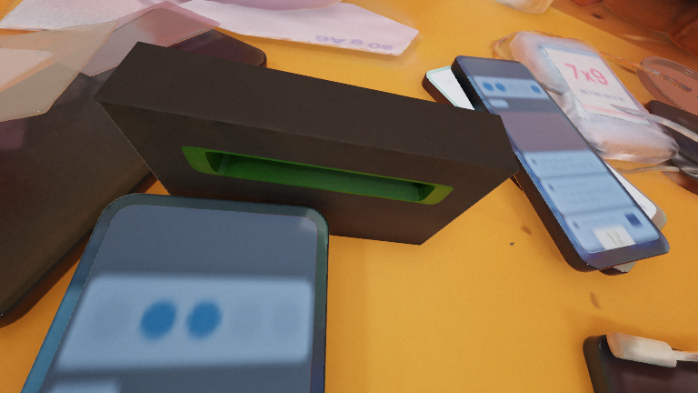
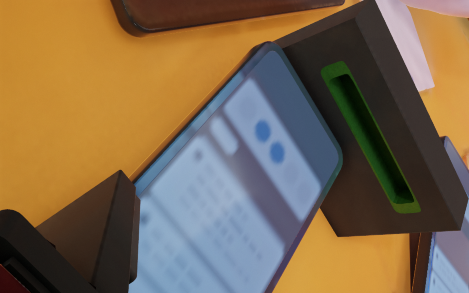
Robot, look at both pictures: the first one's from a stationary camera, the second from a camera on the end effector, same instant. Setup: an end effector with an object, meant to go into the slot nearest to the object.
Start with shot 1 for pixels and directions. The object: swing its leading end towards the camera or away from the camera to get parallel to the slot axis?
away

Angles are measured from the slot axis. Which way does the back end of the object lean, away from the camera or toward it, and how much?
Away from the camera, 3 degrees.

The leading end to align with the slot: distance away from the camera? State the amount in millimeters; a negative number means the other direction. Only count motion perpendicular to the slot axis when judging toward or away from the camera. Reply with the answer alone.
-20.9

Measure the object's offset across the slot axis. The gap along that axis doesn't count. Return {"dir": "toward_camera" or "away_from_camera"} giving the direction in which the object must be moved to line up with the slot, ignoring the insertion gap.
{"dir": "toward_camera"}

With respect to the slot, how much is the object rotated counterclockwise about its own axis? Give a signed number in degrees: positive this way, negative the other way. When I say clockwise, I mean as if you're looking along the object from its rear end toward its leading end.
-1

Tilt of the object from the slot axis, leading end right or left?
left

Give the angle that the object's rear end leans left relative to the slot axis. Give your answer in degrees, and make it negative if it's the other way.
-4
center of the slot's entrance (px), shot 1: (326, 179)
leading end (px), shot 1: (230, 203)
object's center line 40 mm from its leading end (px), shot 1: (202, 335)
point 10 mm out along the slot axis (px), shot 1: (323, 207)
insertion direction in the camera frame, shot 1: [0.04, -0.86, 0.51]
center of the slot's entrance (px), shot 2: (372, 143)
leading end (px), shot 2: (305, 100)
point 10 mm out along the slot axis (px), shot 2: (365, 156)
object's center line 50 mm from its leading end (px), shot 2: (251, 176)
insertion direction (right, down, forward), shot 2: [0.50, -0.57, 0.65]
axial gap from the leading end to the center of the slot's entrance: 4.4 mm
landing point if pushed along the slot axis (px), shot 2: (309, 95)
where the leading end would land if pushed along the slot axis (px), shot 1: (234, 192)
